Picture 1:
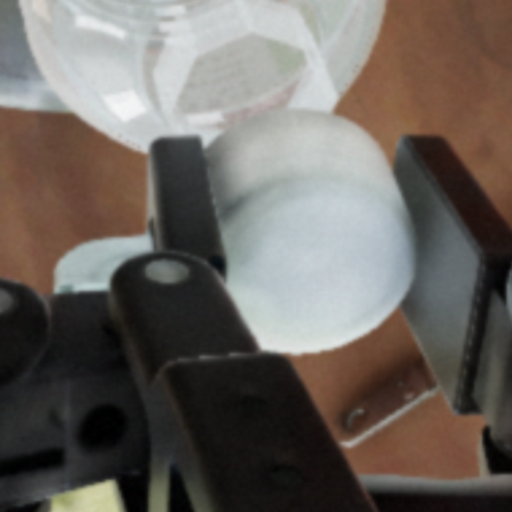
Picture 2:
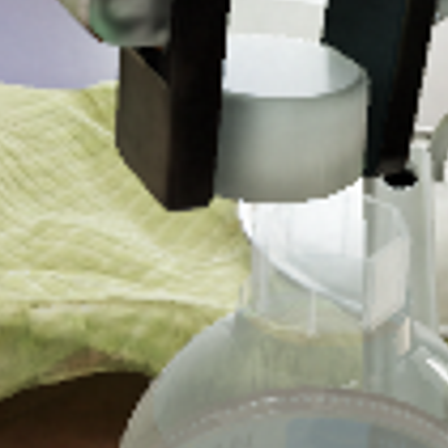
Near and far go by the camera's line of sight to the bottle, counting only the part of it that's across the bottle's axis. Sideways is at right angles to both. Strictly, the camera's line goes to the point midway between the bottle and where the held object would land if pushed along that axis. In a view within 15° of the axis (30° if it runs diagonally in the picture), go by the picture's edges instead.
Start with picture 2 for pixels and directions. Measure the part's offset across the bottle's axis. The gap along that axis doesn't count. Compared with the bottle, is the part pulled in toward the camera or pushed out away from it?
Pushed out
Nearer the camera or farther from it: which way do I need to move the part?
Nearer the camera.
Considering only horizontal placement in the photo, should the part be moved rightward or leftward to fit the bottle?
It should be moved rightward.
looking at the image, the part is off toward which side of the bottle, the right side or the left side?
the left side
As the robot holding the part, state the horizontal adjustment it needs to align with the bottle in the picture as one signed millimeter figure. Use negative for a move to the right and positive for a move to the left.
-10.4 mm
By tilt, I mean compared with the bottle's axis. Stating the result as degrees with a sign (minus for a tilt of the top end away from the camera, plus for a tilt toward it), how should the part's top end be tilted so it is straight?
+2.6°
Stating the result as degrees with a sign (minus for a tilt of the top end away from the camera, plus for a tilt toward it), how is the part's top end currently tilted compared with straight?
-2.6°
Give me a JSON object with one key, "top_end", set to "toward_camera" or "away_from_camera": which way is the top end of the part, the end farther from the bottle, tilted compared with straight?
{"top_end": "away_from_camera"}
